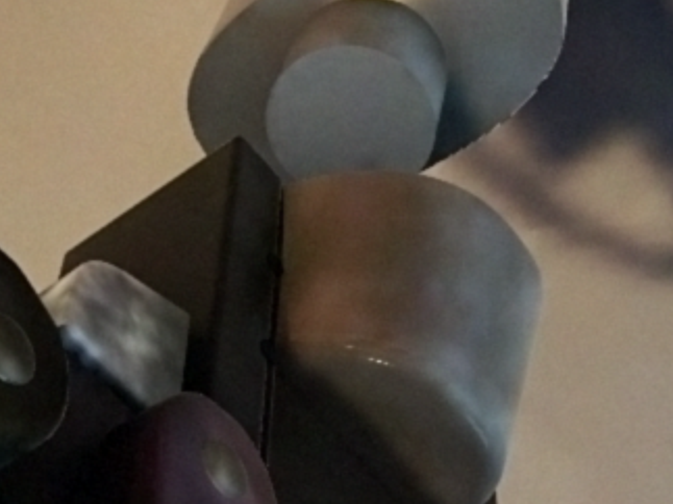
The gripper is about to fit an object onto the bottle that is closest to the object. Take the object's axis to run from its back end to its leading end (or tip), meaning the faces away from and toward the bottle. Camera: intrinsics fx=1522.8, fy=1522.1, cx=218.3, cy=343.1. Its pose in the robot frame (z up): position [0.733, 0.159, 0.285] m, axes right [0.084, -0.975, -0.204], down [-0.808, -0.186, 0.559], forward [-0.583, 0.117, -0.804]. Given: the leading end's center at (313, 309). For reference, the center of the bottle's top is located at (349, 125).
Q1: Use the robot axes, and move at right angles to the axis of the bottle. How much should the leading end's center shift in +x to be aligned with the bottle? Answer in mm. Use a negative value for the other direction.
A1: 6.7
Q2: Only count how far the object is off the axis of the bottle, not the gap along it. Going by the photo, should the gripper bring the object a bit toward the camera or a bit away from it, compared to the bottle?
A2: A bit toward the camera, 6.5 mm.
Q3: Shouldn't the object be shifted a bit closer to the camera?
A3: Yes
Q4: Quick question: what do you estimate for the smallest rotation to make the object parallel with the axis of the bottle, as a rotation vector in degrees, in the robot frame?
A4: [4, 13, 0]
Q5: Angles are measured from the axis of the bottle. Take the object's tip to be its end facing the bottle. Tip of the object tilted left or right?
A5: Right
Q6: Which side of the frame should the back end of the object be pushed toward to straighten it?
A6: Right
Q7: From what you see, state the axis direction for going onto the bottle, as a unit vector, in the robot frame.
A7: [0.00, 0.00, -1.00]
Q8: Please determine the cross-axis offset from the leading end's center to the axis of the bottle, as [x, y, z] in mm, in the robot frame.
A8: [6.7, 0.9, 0.0]
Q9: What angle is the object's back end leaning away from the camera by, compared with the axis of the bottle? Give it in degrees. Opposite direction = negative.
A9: 13
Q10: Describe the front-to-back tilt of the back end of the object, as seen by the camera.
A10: Leaning away from the camera
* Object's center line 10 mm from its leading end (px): (285, 386)
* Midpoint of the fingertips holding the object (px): (283, 335)
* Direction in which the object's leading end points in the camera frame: [0.29, -0.71, 0.64]
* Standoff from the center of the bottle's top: 25.3 mm
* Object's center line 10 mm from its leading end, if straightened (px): (296, 370)
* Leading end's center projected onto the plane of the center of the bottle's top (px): (349, 182)
